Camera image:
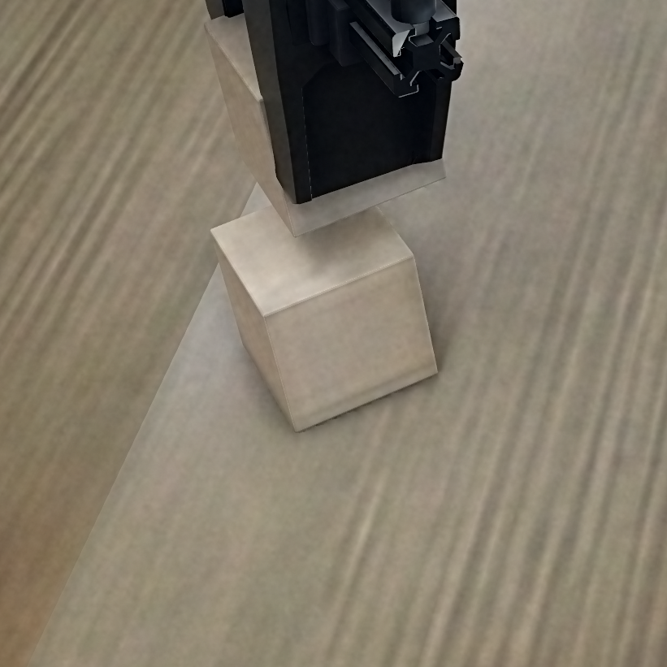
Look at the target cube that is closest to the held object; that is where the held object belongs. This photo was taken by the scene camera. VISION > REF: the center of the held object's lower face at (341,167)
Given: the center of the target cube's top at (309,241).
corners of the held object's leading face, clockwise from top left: (239,156), (384,100), (448,178), (294,239)
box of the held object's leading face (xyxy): [239, 100, 448, 239]
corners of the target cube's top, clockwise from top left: (208,228), (352,171), (415,254), (262,316)
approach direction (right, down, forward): [0.19, 0.75, 0.64]
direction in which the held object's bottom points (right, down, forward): [0.19, 0.75, 0.63]
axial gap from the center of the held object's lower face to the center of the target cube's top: 11.1 mm
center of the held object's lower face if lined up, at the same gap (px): (296,191)
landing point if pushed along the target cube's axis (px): (352,216)
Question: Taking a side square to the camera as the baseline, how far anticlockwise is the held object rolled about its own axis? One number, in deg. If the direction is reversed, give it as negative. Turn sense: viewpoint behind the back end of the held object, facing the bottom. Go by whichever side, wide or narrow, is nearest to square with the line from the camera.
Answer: +14
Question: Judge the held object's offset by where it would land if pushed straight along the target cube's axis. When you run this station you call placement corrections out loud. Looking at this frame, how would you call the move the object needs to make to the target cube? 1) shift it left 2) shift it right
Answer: 1
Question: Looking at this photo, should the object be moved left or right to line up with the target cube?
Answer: It should be moved left.
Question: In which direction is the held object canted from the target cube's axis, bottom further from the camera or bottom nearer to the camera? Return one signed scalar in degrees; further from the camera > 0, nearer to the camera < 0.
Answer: 0
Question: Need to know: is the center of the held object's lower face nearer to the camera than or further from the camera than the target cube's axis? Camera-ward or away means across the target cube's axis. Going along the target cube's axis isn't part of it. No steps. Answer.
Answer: further
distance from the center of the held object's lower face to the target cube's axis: 9.4 mm
